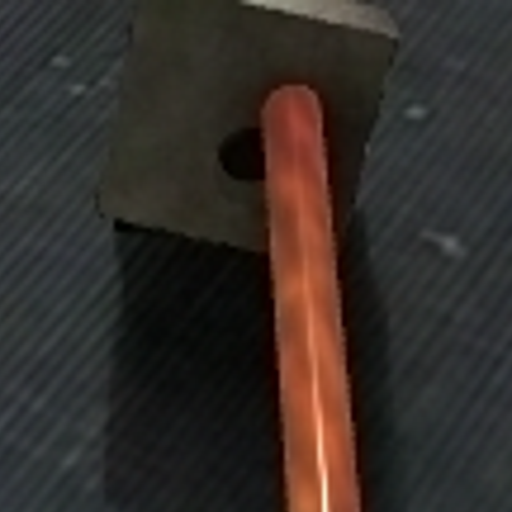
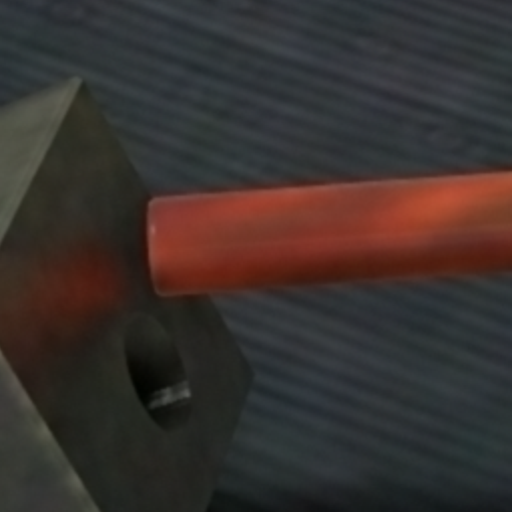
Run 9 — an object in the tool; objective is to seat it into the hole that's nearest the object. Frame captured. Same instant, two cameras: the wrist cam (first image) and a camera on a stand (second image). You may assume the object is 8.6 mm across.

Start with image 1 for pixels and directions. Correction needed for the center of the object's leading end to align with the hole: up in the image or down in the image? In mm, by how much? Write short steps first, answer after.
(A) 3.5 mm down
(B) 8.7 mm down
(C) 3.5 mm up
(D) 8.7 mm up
Leading end at [290, 110], hole at [248, 167]
Gap along the axis ≈ 3.9 mm
Pushed straight in, it lands at [290, 107]
Its miss has a component of 61.6 px up in the image
Scale that way ≈ 7.12 px/mm
Offset = 61.6 / 7.12 = 8.7 mm
Answer: B
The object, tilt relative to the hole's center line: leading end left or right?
Left
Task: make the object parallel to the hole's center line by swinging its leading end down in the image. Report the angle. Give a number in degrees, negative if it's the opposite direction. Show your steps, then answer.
Leading end at [290, 110]
50 mm back along its center line: [308, 320]
If it were straight, that would be at [291, 165]
The difference has a component of 160.7 px down in the image
At about 8.14 px/mm, that's 160.7 / 8.14 = 19.7 mm
Its back end leans asin(19.7 / 50) = 23° that way, so its leading end points up in the image
Answer: 23
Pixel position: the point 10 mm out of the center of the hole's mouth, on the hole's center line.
[247, 178]
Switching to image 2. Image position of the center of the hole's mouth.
[157, 372]
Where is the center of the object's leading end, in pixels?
[153, 247]
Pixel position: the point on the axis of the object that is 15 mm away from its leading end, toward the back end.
[324, 235]
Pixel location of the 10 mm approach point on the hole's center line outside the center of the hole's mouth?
[256, 337]
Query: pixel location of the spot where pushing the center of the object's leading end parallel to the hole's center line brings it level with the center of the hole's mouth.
[116, 261]
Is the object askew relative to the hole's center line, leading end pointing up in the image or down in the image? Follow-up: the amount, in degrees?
16° up
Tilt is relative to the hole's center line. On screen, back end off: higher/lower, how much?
Lower, 16°
